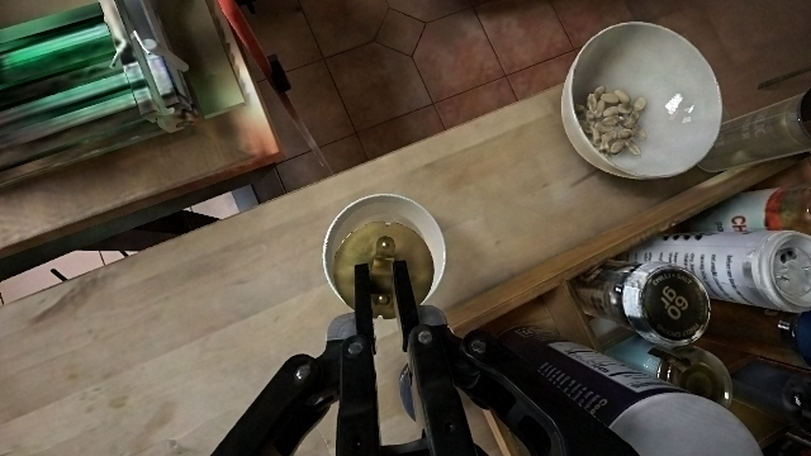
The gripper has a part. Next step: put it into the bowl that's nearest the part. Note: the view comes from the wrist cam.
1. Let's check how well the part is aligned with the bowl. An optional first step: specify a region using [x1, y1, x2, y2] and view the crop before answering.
[260, 100, 530, 370]
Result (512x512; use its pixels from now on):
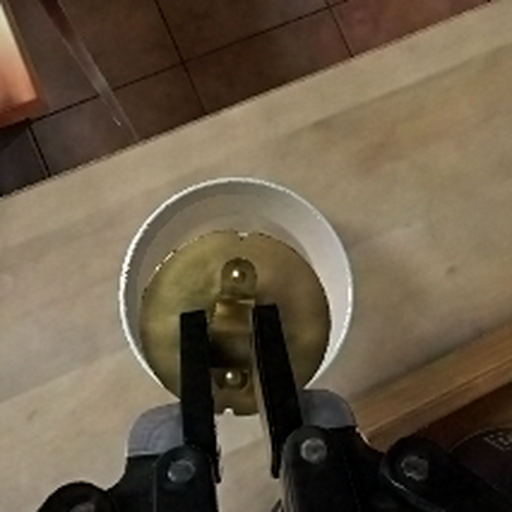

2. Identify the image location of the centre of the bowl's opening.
(238, 291)

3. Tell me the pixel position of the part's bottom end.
(235, 324)

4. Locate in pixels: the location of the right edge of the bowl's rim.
(349, 292)

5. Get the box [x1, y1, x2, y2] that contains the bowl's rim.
[125, 182, 348, 406]

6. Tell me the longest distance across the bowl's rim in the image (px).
225 px

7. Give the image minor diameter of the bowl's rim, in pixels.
221 px

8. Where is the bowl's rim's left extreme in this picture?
(124, 291)

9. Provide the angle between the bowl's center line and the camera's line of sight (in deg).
1 degree

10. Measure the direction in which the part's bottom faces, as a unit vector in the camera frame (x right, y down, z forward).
[-0.04, -0.11, 0.99]

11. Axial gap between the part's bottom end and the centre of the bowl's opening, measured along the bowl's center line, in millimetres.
Can't tell exactly when looking along the axis: probably 25 to 46 mm. A look from the side would help.

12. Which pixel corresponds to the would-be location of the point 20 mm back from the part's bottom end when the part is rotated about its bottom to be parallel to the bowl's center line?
(235, 327)

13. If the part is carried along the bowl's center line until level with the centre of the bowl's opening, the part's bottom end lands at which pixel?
(235, 320)

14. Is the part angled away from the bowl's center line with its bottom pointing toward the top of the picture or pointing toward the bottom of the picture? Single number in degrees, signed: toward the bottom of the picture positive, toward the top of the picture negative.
-12

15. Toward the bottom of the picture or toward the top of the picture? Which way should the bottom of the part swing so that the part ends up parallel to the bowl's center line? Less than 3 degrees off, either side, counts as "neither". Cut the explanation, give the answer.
Down

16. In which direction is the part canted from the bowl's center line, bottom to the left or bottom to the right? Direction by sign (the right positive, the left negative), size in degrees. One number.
2

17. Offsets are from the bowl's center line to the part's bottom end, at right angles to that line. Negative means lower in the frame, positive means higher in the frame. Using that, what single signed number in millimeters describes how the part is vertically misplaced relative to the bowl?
-10.5 mm

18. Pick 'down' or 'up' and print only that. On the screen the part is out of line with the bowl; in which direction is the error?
down

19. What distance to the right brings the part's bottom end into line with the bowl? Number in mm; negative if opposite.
1.1

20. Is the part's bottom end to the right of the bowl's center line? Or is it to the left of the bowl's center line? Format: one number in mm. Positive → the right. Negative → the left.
-1.1
